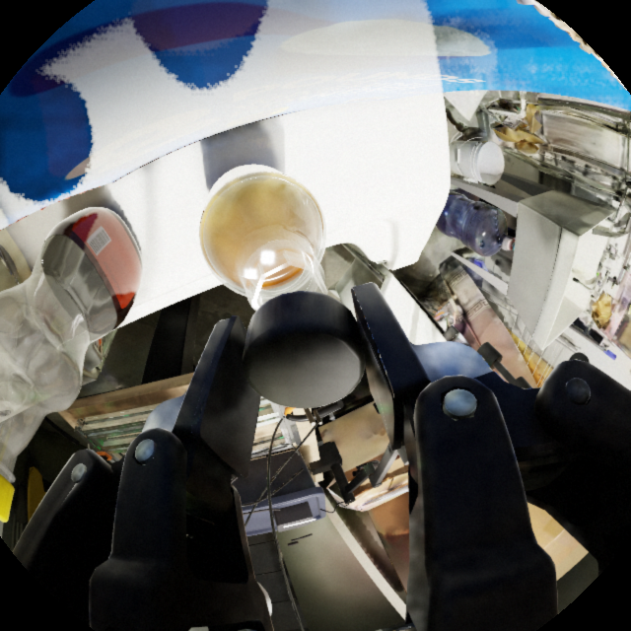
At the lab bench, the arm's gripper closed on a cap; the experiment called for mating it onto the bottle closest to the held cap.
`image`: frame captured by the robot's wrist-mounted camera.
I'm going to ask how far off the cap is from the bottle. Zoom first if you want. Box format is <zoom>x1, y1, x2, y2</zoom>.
<zoom>150, 240, 370, 460</zoom>
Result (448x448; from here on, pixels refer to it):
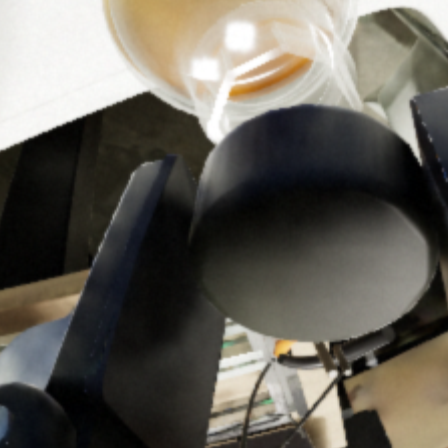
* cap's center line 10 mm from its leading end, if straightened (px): x=335, y=253
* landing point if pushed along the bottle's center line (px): x=283, y=133
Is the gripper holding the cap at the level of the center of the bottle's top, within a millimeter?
no
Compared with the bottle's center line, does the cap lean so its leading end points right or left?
right
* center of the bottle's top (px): x=286, y=117
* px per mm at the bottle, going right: 6.5
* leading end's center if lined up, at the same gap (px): x=317, y=183
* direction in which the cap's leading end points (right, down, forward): [-0.04, -0.58, 0.81]
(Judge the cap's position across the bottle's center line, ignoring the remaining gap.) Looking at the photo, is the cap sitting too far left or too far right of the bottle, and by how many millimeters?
Too far left, 1.5 mm
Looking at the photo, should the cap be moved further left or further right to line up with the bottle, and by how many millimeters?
Further right, 1.5 mm
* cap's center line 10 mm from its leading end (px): x=313, y=255
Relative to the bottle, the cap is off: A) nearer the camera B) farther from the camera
B
